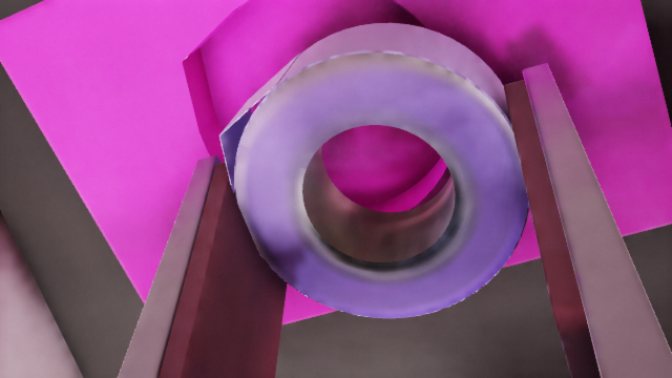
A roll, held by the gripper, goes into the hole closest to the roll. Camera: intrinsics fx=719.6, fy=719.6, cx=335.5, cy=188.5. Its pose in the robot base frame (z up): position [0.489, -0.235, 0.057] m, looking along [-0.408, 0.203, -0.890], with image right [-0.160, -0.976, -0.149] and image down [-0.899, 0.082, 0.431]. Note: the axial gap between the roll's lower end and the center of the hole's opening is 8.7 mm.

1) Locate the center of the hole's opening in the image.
(315, 112)
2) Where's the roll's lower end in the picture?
(378, 149)
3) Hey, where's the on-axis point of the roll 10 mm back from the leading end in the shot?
(372, 173)
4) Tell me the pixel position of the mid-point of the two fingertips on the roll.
(385, 177)
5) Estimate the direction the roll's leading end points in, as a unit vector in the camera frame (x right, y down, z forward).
[0.15, -0.43, 0.89]
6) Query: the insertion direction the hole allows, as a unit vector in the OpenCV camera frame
[0.15, -0.43, 0.89]
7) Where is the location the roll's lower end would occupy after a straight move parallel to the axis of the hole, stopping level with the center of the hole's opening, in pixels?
(383, 130)
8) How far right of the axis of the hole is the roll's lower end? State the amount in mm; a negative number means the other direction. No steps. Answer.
12.6
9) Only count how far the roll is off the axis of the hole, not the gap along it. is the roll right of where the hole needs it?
yes
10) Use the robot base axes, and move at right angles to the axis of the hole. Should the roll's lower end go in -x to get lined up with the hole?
No
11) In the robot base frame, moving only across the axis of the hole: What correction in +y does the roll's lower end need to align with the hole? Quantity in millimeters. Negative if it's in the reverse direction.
11.8
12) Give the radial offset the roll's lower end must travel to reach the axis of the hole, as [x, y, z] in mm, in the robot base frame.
[4.7, 11.8, 0.0]
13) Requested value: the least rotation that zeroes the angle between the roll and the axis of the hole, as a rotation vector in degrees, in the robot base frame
[0, 0, 0]
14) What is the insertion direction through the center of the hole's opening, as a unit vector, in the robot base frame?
[0.00, 0.00, -1.00]
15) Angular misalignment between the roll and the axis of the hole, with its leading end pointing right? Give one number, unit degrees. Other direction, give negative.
0.1
